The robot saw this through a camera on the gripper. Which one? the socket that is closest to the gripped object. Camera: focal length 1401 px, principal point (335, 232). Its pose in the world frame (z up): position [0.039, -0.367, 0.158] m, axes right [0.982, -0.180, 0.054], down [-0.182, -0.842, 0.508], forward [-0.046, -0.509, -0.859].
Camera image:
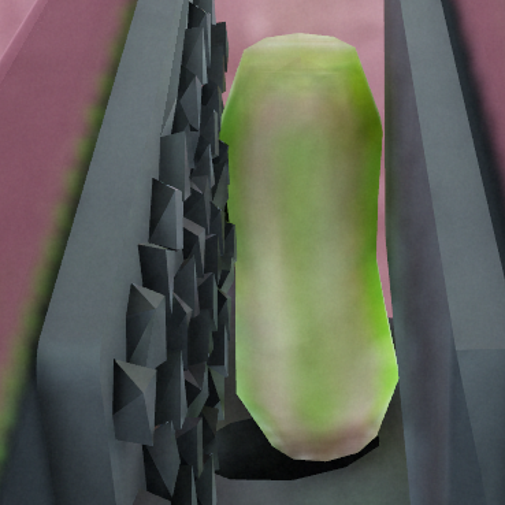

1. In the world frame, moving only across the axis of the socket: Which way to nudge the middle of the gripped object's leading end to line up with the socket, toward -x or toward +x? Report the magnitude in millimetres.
-x, 2.9 mm
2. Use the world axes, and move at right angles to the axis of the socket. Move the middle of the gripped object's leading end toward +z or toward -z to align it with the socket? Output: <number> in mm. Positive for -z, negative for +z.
0.4
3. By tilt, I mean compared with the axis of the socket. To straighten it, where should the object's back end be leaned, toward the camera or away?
It should be leaned away from the camera.
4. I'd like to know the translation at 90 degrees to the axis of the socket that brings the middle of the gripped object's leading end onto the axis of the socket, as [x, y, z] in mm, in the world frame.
[-2.9, 0.3, -0.4]
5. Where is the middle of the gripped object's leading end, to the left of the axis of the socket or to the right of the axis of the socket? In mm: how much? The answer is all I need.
Right, 2.8 mm
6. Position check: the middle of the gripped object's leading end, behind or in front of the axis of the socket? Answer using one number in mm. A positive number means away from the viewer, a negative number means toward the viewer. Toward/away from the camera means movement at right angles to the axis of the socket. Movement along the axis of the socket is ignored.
-0.6
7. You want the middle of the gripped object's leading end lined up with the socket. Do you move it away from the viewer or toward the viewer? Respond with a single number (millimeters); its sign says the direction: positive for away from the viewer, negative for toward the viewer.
0.6
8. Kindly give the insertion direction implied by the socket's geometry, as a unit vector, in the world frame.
[-0.09, -1.00, 0.00]
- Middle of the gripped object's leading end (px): (324, 432)
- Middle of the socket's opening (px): (286, 444)
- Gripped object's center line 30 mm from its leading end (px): (280, 79)
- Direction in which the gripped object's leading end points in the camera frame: [0.08, 0.80, 0.59]
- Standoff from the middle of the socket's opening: 1.1 mm
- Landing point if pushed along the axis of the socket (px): (325, 444)
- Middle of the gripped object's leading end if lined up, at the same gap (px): (285, 432)
